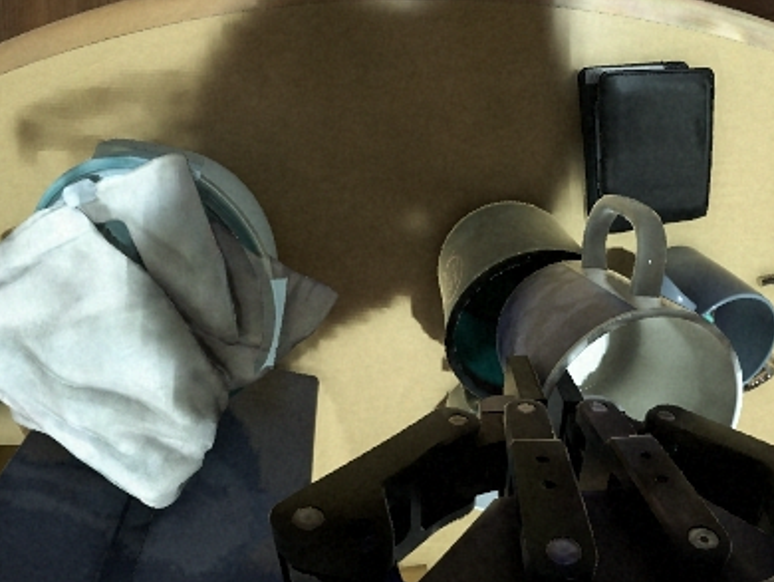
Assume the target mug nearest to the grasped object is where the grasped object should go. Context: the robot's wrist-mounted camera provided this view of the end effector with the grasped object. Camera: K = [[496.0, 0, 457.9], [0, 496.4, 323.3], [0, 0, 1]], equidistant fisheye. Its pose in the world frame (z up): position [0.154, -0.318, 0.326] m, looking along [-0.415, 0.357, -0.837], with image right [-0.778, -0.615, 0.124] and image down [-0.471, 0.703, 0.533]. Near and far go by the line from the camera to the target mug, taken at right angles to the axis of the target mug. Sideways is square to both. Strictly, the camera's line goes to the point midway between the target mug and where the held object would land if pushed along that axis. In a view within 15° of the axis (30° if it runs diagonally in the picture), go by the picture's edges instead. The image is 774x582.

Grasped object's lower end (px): (570, 335)
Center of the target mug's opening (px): (540, 338)
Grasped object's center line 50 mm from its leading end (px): (604, 373)
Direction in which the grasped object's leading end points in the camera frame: [-0.07, -0.29, 0.96]
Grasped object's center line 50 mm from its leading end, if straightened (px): (606, 401)
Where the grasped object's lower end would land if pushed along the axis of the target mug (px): (557, 311)
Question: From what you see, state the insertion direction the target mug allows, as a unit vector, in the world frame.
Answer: [0.00, 0.00, -1.00]
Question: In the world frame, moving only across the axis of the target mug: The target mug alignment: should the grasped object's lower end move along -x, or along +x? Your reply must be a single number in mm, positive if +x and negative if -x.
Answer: -3.7
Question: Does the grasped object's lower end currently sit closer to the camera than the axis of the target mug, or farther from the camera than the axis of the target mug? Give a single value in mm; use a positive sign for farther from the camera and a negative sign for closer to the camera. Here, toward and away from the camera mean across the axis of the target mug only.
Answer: -10.5
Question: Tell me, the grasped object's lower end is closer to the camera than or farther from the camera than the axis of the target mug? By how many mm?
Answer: Closer, 10.5 mm
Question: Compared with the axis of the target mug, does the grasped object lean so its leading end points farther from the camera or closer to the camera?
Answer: Farther
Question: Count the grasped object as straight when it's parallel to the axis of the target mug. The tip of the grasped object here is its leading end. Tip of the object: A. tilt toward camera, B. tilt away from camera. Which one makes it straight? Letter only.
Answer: A
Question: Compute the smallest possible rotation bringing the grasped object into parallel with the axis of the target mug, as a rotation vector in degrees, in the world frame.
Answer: [-10, -12, 0]
